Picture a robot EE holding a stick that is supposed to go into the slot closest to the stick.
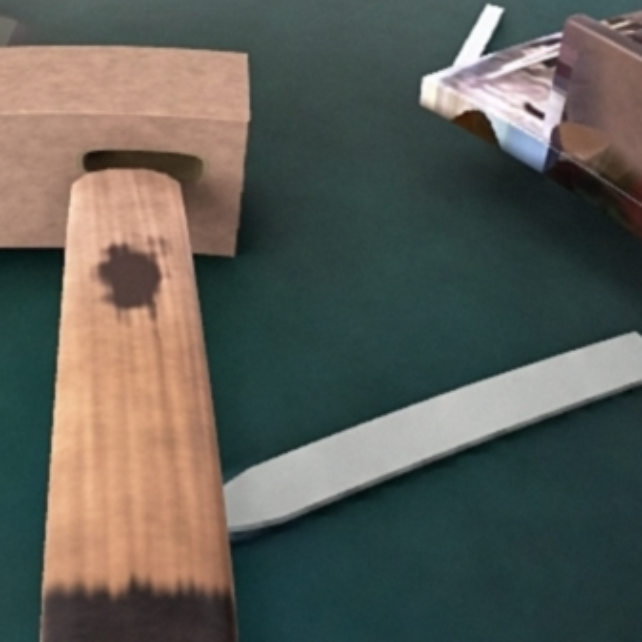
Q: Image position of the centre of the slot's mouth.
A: (142, 164)
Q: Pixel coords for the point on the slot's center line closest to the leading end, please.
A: (141, 172)
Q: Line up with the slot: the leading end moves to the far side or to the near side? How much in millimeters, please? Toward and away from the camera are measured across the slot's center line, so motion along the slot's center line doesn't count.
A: 0 mm
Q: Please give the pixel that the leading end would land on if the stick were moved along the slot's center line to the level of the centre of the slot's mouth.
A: (126, 163)
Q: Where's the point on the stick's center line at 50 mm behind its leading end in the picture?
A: (130, 321)
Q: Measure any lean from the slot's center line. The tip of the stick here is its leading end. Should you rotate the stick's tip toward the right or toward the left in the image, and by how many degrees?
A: Toward the right, 5°
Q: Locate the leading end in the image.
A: (125, 171)
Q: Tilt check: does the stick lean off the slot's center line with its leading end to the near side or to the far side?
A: far side
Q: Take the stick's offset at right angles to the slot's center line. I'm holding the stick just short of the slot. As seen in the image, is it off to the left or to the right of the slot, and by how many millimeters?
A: To the left, 3 mm
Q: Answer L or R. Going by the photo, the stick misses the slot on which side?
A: L
